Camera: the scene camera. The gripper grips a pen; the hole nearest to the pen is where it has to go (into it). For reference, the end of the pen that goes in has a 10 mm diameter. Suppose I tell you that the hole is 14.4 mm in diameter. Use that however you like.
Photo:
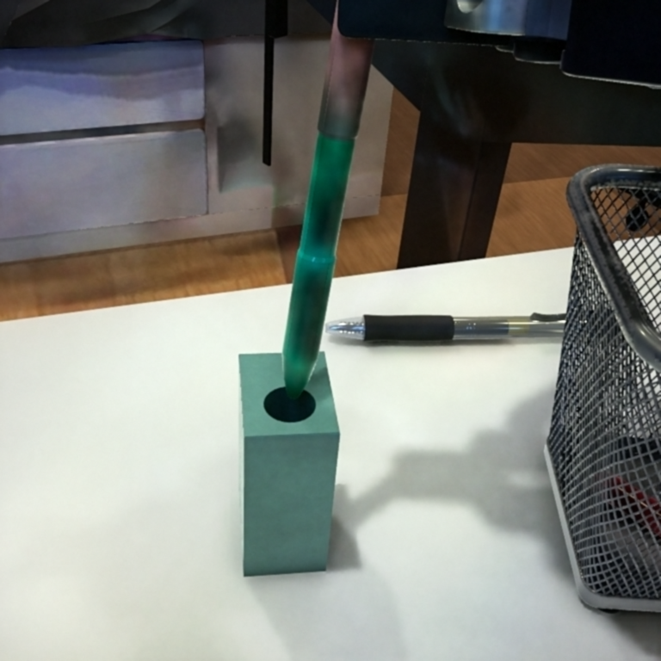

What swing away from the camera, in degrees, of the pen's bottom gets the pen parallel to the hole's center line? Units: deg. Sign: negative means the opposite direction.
12.7
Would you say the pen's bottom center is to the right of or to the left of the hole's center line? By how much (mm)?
right, 0.8 mm
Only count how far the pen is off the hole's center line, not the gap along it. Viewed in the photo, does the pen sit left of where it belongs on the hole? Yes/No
No
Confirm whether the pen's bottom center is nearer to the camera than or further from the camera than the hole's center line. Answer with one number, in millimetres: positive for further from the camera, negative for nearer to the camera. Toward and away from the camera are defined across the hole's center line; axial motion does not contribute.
1.7
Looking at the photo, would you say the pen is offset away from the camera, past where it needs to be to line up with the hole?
Yes
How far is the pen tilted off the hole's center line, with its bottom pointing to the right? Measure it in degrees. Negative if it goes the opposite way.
-5.6
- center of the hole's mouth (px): [289, 404]
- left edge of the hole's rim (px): [263, 402]
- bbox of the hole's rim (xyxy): [263, 386, 316, 422]
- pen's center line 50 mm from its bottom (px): [321, 225]
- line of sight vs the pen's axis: 59.9 degrees
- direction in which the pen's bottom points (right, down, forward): [-0.16, 0.89, 0.42]
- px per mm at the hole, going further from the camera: 2.5
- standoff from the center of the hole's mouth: 1.2 mm
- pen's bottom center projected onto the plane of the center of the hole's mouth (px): [292, 399]
